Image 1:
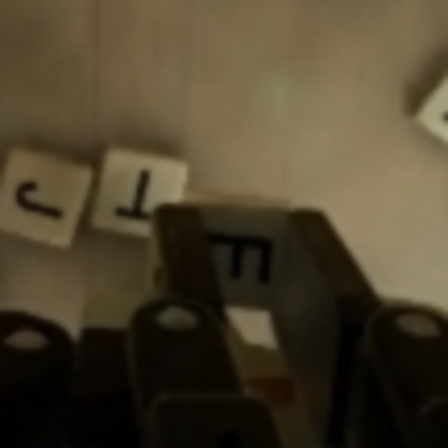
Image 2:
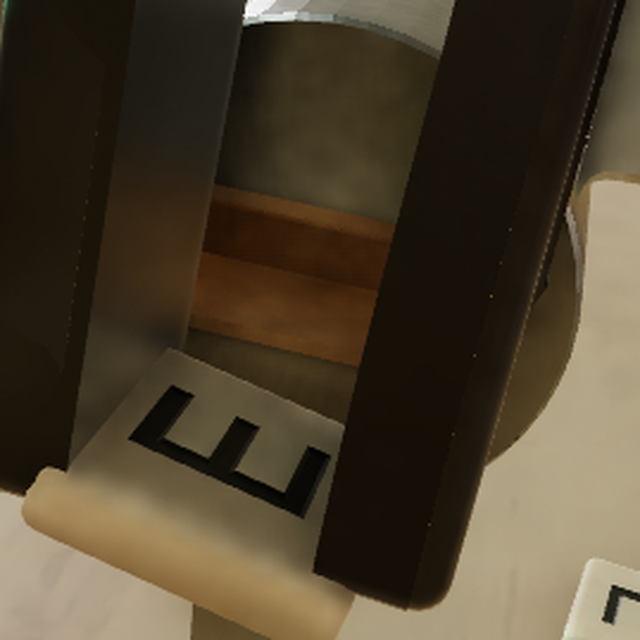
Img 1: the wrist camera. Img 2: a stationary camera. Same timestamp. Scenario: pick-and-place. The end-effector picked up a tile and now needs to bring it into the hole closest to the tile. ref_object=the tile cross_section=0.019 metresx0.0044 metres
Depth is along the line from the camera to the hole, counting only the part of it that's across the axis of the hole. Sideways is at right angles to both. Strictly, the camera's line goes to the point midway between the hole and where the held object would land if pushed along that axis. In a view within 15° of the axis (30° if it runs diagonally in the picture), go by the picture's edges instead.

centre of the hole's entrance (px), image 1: (232, 391)
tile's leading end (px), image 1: (229, 304)
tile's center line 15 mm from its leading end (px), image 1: (237, 221)
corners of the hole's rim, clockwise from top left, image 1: (155, 376), (296, 378), (312, 406), (163, 404)
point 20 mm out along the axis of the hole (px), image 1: (240, 278)
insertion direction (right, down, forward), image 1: [-0.04, 0.98, 0.19]
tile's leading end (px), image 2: (265, 415)
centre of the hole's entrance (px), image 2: (309, 281)
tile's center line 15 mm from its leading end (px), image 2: (200, 525)
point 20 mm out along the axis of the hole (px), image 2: (237, 408)
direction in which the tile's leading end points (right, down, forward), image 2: [0.18, -0.29, 0.94]
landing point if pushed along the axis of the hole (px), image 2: (311, 328)
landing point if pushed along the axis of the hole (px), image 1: (223, 380)
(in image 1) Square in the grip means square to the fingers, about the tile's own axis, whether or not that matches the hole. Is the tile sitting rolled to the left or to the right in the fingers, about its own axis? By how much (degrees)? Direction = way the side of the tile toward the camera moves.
left, 9.5°
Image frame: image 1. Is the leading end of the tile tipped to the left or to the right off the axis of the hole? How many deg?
left, 1.3°
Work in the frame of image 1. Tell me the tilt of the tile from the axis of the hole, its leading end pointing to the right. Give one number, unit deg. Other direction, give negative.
-1.3
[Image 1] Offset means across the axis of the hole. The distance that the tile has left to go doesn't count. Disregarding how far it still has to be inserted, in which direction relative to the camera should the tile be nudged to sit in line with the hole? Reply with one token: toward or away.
toward
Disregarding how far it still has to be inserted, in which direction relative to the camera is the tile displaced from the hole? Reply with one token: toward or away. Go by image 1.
away
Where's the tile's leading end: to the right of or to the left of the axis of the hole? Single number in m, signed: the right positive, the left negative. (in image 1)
-0.002
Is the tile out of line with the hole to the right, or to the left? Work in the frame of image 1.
left
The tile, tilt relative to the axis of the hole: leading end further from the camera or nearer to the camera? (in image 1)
further
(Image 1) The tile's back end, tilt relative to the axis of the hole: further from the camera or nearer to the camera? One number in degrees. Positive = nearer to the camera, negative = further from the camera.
4.5
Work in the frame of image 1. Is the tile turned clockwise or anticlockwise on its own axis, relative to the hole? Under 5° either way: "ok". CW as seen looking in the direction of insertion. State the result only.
clockwise
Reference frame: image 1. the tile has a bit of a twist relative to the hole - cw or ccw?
cw
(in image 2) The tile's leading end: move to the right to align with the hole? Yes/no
no
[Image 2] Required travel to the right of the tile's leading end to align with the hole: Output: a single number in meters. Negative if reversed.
-0.002
